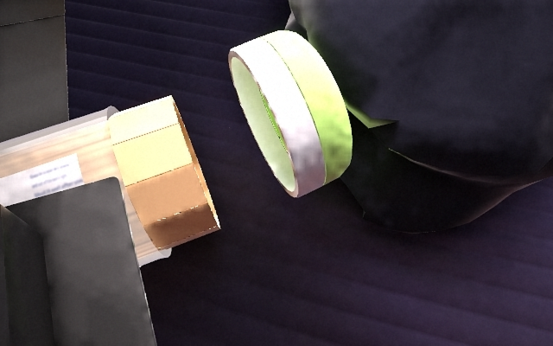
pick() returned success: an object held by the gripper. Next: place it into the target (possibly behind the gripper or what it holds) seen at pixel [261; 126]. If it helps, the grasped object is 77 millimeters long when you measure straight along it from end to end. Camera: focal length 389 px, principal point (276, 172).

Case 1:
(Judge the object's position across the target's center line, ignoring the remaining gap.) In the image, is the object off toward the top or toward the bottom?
Bottom
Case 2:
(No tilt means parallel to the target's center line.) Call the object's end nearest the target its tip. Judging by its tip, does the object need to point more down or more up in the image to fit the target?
up
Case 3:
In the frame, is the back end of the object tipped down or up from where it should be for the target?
up
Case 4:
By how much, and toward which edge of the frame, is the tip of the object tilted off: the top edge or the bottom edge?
5° toward the bottom edge
